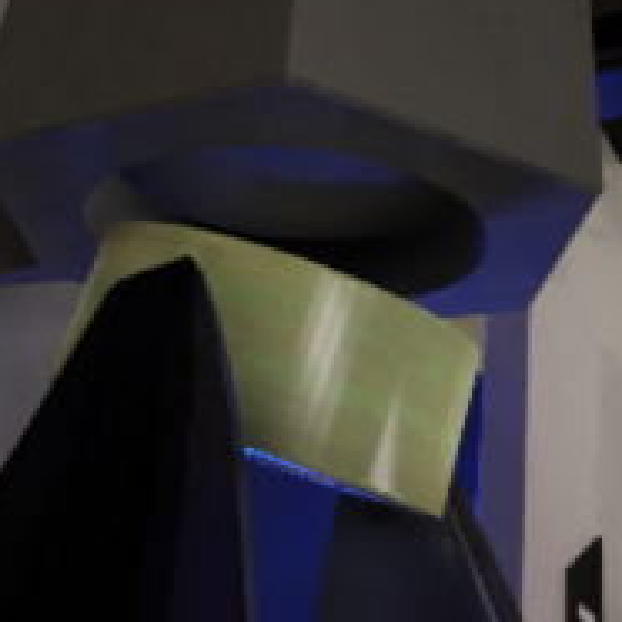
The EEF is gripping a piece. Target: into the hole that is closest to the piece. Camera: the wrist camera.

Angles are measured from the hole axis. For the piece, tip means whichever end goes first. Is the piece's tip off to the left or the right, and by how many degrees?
The right, 14°
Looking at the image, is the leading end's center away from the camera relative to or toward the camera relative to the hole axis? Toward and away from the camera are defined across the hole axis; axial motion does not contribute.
Toward
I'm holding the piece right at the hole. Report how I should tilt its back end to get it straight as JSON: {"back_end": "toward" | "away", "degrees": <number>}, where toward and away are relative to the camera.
{"back_end": "toward", "degrees": 9}
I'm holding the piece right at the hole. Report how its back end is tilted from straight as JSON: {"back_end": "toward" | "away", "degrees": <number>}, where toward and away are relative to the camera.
{"back_end": "away", "degrees": 9}
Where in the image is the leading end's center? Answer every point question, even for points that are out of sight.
(291, 296)
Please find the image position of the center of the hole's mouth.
(286, 240)
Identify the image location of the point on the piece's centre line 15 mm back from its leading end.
(248, 426)
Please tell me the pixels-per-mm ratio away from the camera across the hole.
3.0
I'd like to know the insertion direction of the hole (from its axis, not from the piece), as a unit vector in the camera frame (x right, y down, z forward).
[0.06, -0.86, 0.50]
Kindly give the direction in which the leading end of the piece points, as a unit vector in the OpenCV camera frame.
[0.30, -0.88, 0.36]
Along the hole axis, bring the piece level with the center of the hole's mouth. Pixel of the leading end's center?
(298, 221)
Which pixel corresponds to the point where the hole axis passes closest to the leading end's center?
(279, 312)
